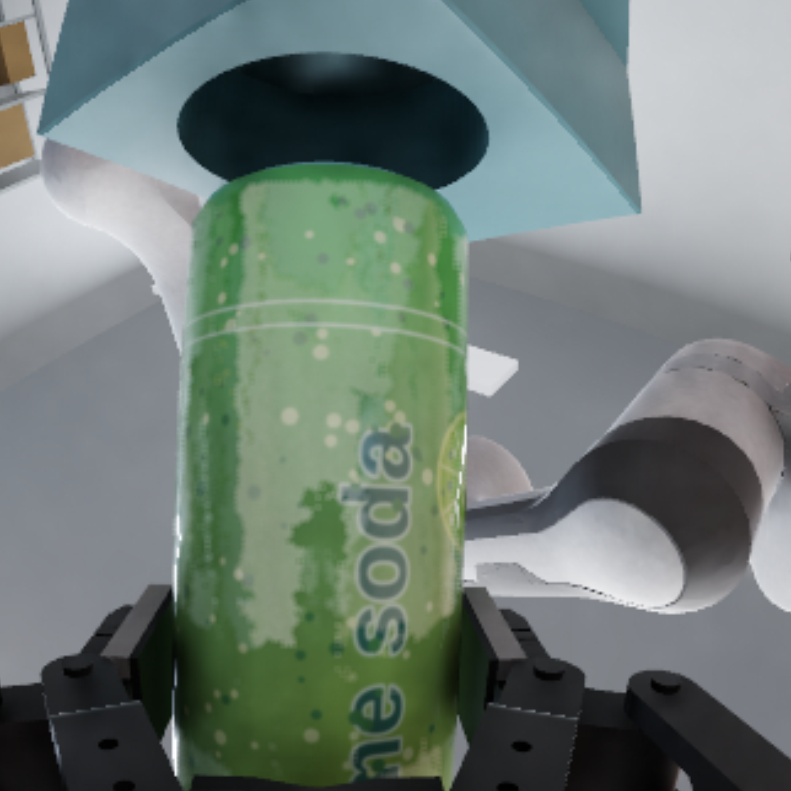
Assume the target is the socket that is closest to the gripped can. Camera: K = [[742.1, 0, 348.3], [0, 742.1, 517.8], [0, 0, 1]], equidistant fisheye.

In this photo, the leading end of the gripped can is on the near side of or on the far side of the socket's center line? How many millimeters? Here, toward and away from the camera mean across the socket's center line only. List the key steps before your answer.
Leading end at [330, 210], socket at [332, 140]
Gap along the axis ≈ 10.5 mm
Pushed straight in, it lands at [332, 166]
Its miss has a component of 25.8 px to the far side
Scale that way ≈ 2.25 px/mm
Offset = 25.8 / 2.25 = 11.5 mm
Answer: 11.5 mm to the far side
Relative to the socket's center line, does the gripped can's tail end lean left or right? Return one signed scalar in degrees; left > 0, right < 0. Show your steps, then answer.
Leading end at [330, 210]
50 mm back along its center line: [321, 449]
If it were straight, that would be at [318, 449]
The difference has a component of 3.6 px right
At about 5.14 px/mm, that's 3.6 / 5.14 = 0.7 mm
Its tail end leans asin(0.7 / 50) = 1° that way, so its leading end points left
Answer: -1
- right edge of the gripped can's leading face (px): [449, 217]
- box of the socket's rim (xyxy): [178, 52, 489, 203]
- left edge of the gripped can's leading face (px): [210, 208]
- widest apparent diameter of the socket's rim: 311 px
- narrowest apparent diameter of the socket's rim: 150 px
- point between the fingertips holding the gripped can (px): [316, 633]
